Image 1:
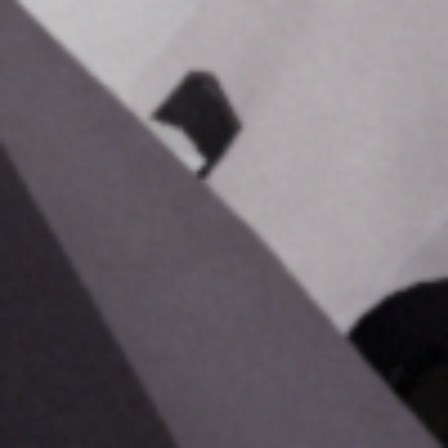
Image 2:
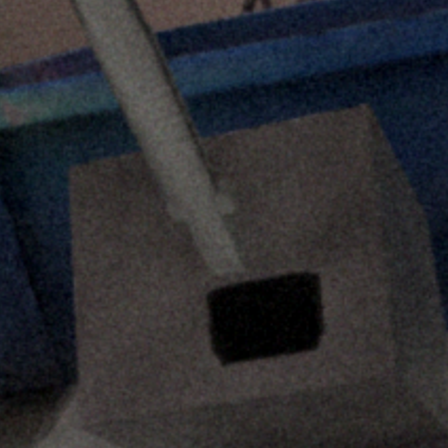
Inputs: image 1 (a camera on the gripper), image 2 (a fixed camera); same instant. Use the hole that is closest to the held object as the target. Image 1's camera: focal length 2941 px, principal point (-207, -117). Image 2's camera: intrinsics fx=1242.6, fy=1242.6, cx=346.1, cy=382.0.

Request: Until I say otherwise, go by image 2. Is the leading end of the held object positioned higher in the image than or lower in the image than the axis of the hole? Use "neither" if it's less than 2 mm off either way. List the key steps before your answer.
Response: Leading end at (229, 264), hole at (265, 318)
Gap along the axis ≈ 2.9 mm
Pushed straight in, it lands at (238, 272)
Its miss has a component of 47.5 px toward the top of the picture
Scale that way ≈ 8.53 px/mm
Offset = 47.5 / 8.53 = 5.6 mm
So: Higher

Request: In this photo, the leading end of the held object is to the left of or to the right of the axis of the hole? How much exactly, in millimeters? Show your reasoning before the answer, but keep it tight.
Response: Leading end at (229, 264), hole at (265, 318)
Gap along the axis ≈ 2.9 mm
Pushed straight in, it lands at (238, 272)
Its miss has a component of 28.5 px left
Scale that way ≈ 8.52 px/mm
Offset = 28.5 / 8.52 = 3.3 mm
So: 3.3 mm left

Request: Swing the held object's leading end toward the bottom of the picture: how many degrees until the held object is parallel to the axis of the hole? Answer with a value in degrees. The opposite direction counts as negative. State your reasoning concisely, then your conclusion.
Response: Leading end at (229, 264)
30 mm back along its center line: (129, 46)
If it were straight, that would be at (115, 156)
The difference has a component of 122.3 px toward the top of the picture
At about 10.22 px/mm, that's 122.3 / 10.22 = 12.0 mm
Its rear end leans asin(12.0 / 30) = 24° that way, so its leading end points toward the bottom of the picture
So: -24

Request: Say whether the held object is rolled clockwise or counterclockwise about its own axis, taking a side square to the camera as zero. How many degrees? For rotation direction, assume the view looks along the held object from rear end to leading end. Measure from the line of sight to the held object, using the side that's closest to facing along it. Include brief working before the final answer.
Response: Across its leading end, its midline runs from (213, 266) to (245, 262)
Square to the camera, that would run from (213, 271) to (245, 257)
So it's rolled about 23° clockwise
So: 23° clockwise

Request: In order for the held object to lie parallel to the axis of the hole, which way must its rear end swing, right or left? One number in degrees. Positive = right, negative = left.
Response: 1
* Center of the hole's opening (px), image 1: (154, 172)
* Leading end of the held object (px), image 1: (173, 168)
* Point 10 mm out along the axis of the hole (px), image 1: (30, 96)
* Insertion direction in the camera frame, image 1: [0.79, 0.49, 0.37]
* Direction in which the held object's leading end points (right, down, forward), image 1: [0.68, 0.26, 0.69]
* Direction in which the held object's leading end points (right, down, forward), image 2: [0.24, 0.60, 0.77]
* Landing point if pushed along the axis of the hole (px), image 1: (209, 191)
